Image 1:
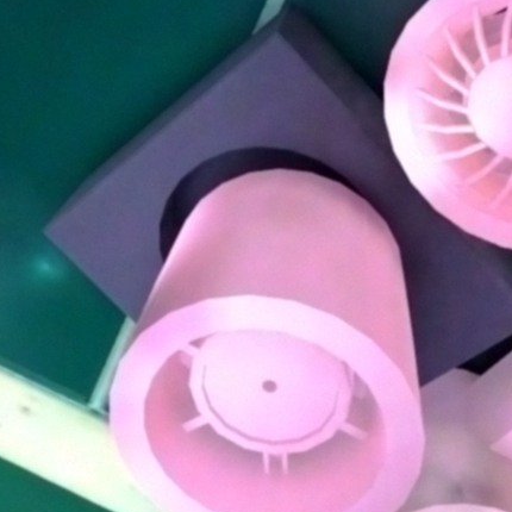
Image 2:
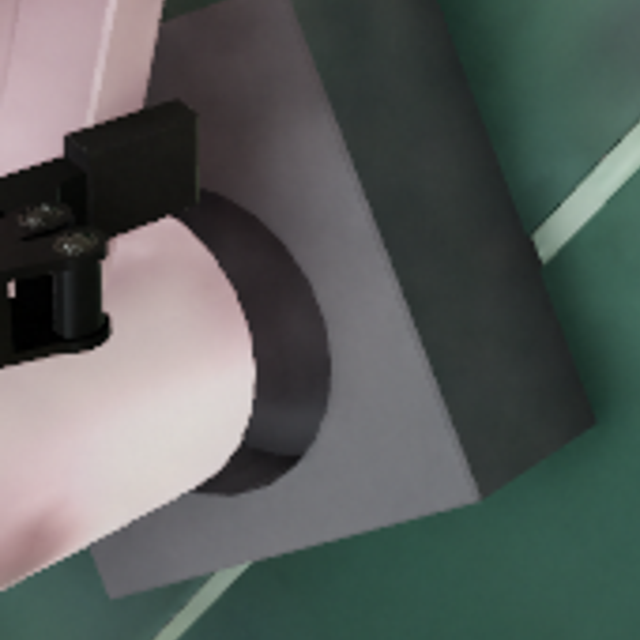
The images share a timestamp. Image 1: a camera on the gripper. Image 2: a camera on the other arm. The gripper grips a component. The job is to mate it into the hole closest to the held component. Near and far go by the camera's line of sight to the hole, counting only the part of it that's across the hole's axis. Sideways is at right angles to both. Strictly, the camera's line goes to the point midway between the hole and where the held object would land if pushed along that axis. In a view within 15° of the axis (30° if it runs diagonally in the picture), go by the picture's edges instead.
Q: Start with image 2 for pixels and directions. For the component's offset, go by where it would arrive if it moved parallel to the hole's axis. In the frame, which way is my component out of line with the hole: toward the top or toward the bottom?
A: top

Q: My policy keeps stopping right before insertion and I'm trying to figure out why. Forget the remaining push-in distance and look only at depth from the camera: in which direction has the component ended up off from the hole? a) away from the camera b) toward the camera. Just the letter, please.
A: a

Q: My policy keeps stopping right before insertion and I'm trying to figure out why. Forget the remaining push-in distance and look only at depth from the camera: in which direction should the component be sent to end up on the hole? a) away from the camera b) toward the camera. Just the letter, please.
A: b
